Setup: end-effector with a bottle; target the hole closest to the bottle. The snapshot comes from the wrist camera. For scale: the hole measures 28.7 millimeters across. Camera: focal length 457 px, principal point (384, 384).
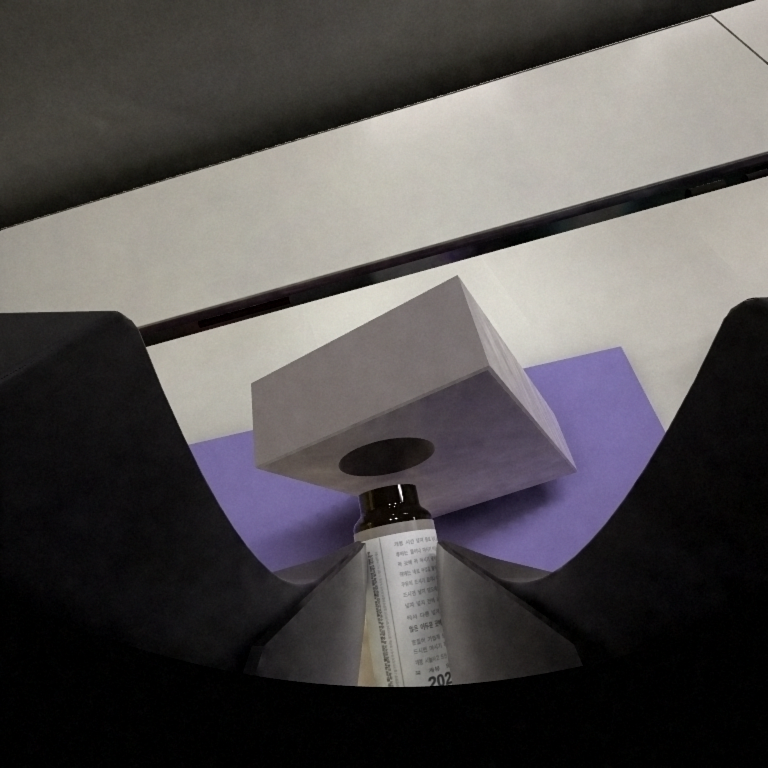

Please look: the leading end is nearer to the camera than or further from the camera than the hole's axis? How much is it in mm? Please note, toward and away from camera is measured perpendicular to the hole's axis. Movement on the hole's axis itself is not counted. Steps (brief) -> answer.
Leading end at (387, 491), hole at (387, 458)
Gap along the axis ≈ 6.5 mm
Pushed straight in, it lands at (383, 472)
Its miss has a component of 12.6 px further from the camera
Scale that way ≈ 1.1 px/mm
Offset = 12.6 / 1.1 = 11.5 mm
Answer: Further, 11.5 mm
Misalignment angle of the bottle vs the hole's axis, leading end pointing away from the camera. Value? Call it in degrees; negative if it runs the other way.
-6
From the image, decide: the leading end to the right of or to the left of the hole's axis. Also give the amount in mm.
Left, 1.9 mm
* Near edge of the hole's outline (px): (383, 439)
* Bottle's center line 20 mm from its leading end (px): (399, 560)
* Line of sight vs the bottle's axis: 80 degrees
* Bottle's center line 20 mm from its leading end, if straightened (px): (399, 559)
